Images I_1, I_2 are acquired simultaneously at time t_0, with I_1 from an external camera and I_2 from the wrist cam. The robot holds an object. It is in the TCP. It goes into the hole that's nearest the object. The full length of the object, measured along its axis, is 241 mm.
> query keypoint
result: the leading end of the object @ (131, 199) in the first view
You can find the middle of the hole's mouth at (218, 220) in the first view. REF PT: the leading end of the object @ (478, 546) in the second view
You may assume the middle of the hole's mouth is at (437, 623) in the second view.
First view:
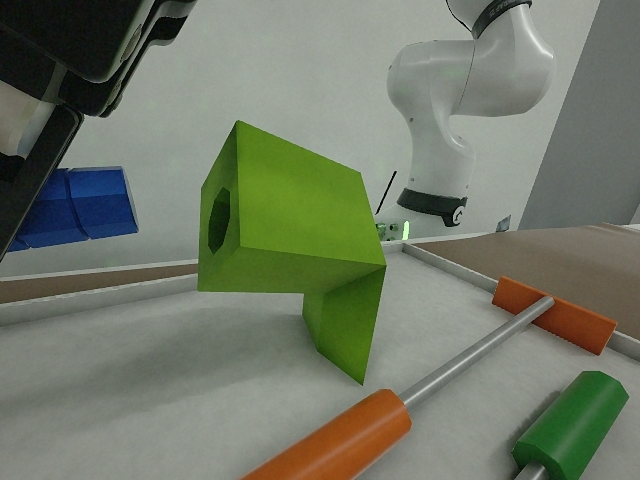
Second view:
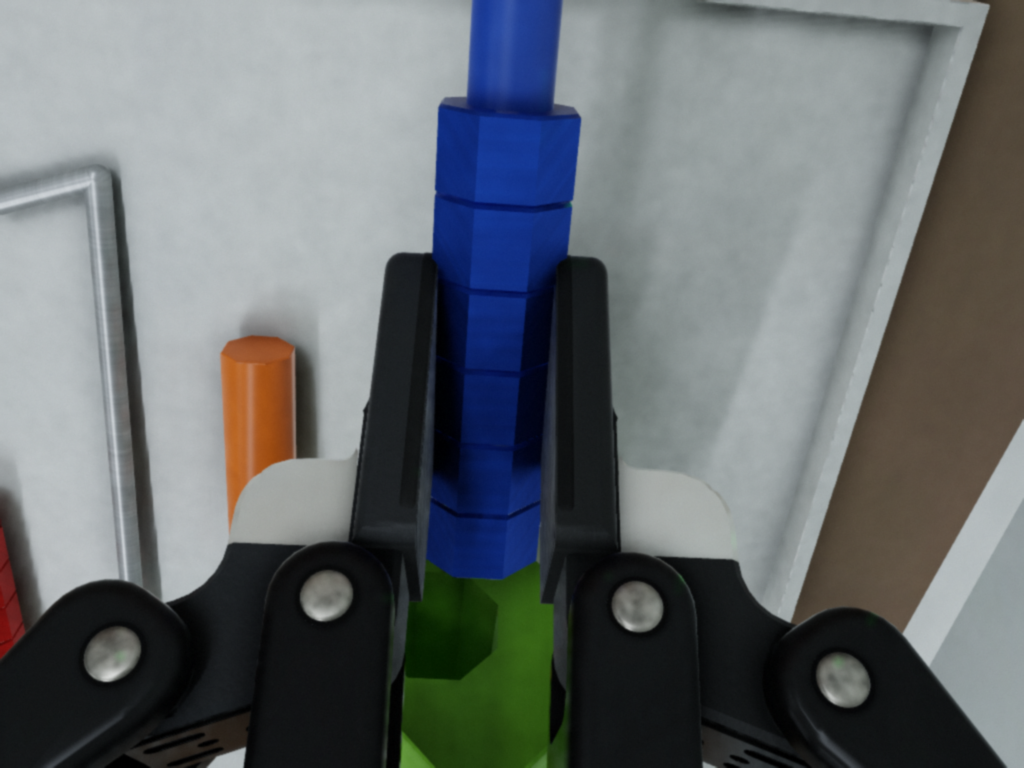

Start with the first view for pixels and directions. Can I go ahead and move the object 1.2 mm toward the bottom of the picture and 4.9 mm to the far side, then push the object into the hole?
No. That move goes the wrong way. Tilt the object's back end 20° toward the top of the picture and 4° to the near side, pivoting on its leading end. Shift the object 1.2 mm toward the bottom of the picture and 4.9 mm to the near side. Then slide it straight in.
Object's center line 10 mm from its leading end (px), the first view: (80, 204)
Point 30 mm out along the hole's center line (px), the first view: (79, 195)
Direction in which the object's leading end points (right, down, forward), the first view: [0.84, -0.19, 0.51]
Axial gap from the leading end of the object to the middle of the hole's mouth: 20.7 mm
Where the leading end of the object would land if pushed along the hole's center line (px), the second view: (469, 625)
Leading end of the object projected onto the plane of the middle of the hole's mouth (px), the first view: (214, 215)
